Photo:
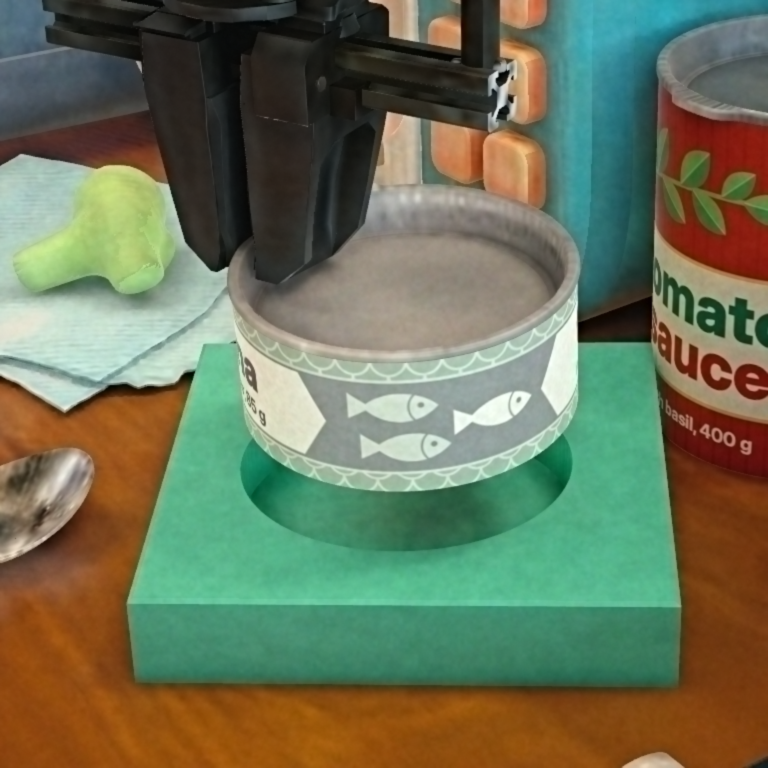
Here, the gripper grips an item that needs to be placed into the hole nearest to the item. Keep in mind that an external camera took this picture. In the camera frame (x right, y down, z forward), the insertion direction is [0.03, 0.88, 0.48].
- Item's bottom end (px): (410, 396)
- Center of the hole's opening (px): (405, 460)
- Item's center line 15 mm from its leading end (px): (406, 331)
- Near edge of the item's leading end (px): (414, 493)
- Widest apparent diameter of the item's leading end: 333 px
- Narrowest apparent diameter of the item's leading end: 179 px
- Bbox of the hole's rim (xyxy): [240, 381, 572, 551]
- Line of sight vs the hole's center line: 59.5 deg
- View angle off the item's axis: 57.5 deg
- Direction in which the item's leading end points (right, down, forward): [0.06, 0.85, 0.53]
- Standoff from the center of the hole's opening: 18 mm
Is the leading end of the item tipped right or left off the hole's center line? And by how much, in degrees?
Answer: 1.3 deg right
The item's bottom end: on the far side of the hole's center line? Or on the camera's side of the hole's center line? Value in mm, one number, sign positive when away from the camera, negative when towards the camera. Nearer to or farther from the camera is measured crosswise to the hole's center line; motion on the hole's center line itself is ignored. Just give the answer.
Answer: -6
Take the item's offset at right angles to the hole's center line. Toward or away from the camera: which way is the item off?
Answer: Toward the camera
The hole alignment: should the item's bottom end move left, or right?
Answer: Left
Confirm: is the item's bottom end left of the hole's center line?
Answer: No
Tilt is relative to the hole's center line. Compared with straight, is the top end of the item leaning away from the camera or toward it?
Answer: Toward
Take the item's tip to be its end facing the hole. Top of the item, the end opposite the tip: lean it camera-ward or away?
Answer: Away
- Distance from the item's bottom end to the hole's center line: 6 mm
